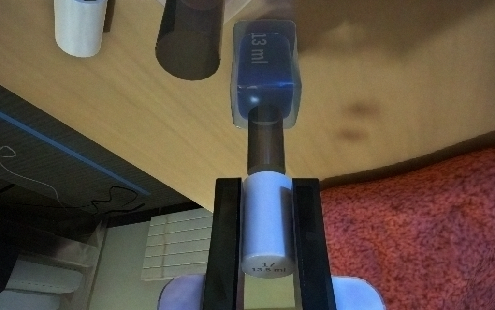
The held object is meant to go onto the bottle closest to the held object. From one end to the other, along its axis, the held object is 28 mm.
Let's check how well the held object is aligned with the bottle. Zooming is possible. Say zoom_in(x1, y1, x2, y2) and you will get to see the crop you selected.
zoom_in(180, 120, 350, 290)
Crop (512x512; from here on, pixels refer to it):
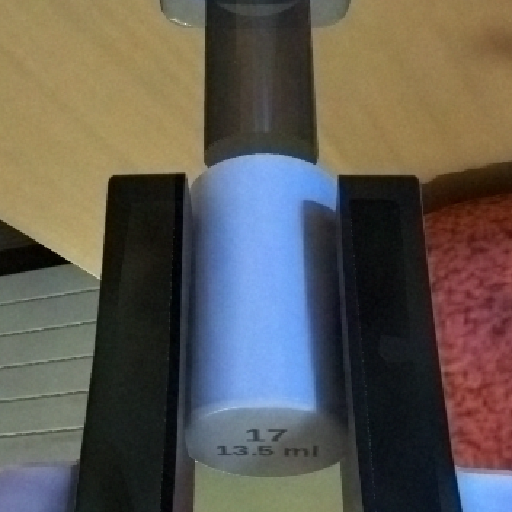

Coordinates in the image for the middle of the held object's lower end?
(263, 202)

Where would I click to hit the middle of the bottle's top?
(260, 159)

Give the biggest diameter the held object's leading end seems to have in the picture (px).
155 px

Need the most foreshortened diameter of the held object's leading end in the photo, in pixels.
94 px

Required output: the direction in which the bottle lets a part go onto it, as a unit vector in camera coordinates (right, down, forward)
[0.01, -0.86, 0.51]

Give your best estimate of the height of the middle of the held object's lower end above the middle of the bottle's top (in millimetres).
5.6 mm

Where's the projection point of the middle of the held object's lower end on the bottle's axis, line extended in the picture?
(261, 203)

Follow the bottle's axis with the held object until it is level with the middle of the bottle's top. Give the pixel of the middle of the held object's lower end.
(262, 158)

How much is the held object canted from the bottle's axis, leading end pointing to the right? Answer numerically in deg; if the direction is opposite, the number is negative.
1

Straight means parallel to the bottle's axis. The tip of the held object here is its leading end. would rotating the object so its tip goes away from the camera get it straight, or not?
no
